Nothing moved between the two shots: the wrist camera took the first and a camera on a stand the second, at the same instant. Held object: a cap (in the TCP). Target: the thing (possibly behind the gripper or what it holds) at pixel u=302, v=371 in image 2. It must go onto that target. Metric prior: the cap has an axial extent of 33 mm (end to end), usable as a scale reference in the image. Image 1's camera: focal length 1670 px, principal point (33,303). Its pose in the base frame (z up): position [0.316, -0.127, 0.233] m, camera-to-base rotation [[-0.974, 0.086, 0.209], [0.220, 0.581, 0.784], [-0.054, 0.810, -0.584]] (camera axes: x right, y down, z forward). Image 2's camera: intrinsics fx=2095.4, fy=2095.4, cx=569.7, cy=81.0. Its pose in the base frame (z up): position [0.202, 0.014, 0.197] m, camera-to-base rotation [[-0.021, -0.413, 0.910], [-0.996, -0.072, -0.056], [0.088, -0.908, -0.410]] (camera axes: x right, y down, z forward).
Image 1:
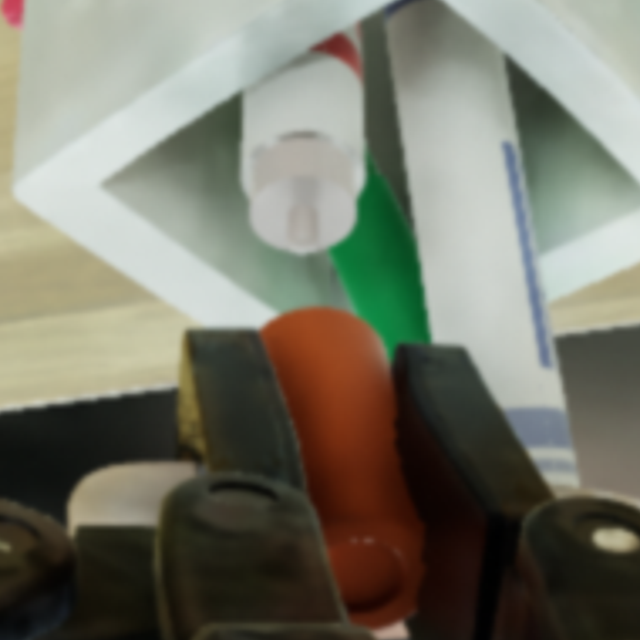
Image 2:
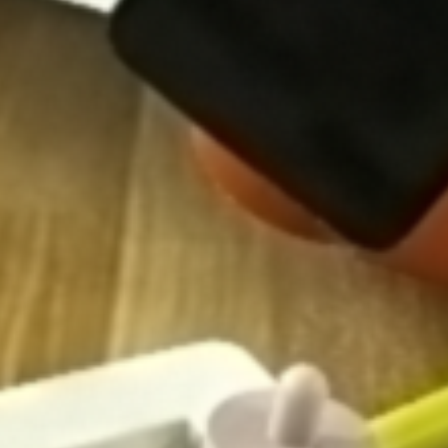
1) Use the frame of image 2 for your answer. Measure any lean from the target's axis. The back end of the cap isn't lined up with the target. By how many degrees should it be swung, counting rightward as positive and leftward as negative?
-20°
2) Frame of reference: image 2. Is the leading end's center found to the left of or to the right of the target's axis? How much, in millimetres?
0.3 mm left
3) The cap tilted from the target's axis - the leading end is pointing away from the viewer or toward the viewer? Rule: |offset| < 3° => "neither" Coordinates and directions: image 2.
Away
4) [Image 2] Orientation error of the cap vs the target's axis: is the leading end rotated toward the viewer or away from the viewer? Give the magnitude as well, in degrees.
9° away
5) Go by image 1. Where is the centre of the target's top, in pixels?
(303,249)
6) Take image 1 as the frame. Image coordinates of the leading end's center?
(312,368)
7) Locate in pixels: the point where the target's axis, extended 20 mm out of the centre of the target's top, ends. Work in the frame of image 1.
(311,400)
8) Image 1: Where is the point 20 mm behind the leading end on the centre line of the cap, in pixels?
(338,487)
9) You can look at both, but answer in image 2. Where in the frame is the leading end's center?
(306,167)
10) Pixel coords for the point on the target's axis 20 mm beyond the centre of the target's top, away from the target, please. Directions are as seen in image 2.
(313,108)
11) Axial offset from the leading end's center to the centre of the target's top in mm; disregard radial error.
15.8 mm
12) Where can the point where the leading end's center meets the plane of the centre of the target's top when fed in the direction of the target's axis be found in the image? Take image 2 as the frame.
(298,372)
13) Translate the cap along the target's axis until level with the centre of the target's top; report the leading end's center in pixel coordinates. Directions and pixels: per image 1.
(306,250)
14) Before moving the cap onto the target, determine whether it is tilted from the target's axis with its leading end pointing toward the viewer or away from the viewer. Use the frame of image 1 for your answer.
Away
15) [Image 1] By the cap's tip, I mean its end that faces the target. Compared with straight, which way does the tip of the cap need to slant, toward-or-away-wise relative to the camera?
Toward the camera
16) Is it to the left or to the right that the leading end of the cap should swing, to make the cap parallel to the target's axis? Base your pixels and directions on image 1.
Right
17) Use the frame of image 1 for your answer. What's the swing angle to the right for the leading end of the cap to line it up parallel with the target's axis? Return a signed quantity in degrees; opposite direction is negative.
5
